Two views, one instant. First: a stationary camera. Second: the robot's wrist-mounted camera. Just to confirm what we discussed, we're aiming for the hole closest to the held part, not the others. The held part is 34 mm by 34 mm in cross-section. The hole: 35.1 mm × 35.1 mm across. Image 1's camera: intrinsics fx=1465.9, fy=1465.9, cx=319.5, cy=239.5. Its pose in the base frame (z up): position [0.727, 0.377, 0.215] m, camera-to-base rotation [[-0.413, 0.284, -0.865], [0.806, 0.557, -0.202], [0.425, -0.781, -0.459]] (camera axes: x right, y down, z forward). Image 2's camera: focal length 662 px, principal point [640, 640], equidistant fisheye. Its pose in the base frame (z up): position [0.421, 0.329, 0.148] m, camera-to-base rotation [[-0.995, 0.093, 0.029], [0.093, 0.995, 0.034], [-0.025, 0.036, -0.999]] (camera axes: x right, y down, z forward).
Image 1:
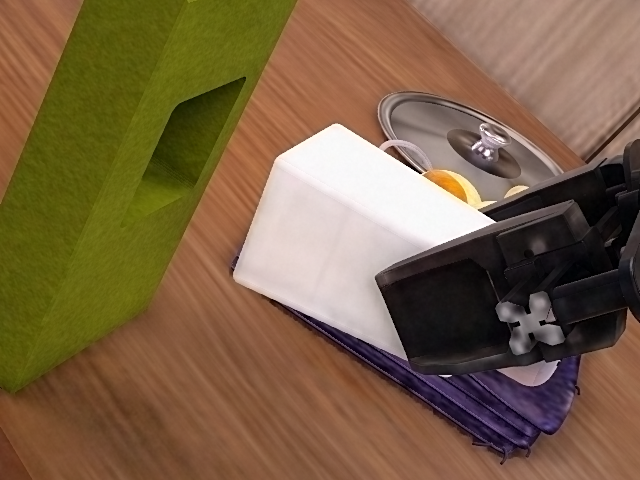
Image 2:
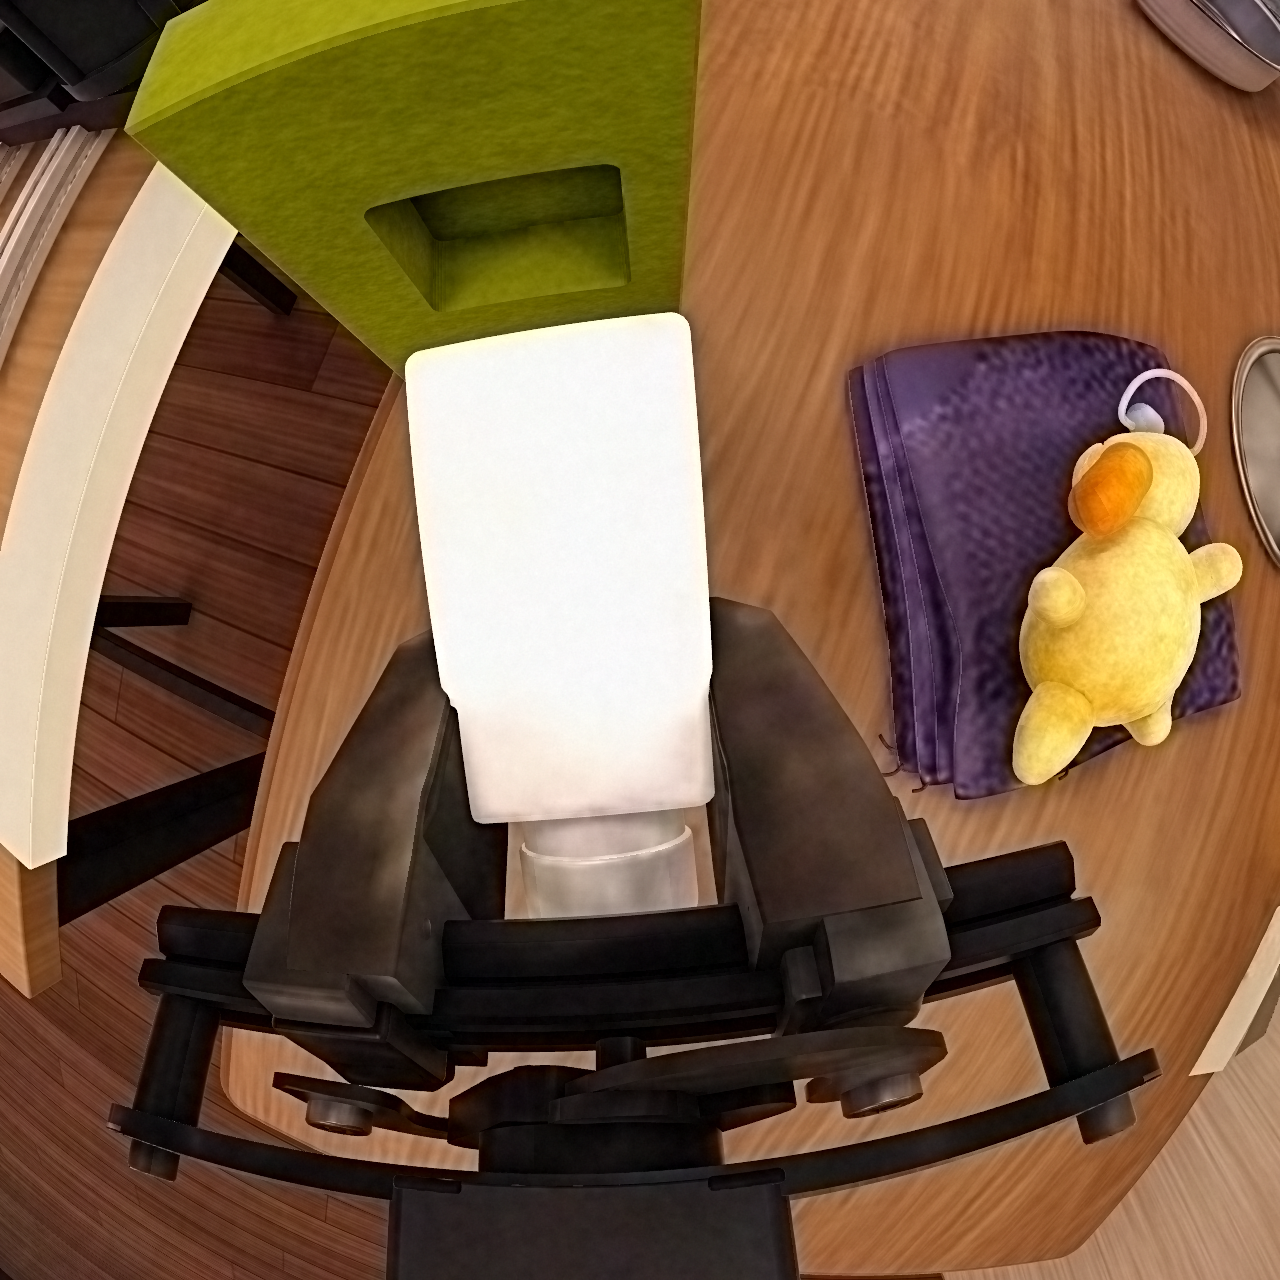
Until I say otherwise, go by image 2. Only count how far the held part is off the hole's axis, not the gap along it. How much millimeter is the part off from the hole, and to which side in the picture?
6.1 mm to the right
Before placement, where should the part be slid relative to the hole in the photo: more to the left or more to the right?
It should be slid more to the left.
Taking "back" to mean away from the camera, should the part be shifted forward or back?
back
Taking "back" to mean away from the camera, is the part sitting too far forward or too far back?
too far forward
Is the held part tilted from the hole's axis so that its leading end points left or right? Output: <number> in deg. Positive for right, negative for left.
0
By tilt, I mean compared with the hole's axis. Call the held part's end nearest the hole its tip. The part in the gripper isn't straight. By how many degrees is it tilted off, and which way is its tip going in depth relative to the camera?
6°, tip away from the camera
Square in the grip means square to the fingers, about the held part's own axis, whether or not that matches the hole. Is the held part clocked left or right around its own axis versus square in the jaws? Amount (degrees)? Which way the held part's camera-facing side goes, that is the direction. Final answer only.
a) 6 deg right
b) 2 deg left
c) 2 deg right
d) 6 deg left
b
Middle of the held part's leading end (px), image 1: [282, 198]
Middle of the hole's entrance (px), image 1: [184, 151]
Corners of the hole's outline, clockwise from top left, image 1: [175, 104], [248, 74], [192, 191], [117, 230]
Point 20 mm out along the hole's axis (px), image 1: [252, 198]
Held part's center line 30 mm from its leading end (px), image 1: [393, 258]
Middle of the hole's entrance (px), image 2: [511, 247]
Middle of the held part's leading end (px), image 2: [561, 385]
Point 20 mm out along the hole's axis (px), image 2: [516, 363]
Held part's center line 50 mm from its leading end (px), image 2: [596, 756]
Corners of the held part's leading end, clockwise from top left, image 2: [400, 349], [687, 304], [682, 418], [476, 445]
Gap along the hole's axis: 24.7 mm
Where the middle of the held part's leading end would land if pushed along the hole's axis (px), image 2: [552, 237]
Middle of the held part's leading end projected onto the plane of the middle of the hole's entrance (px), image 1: [199, 141]
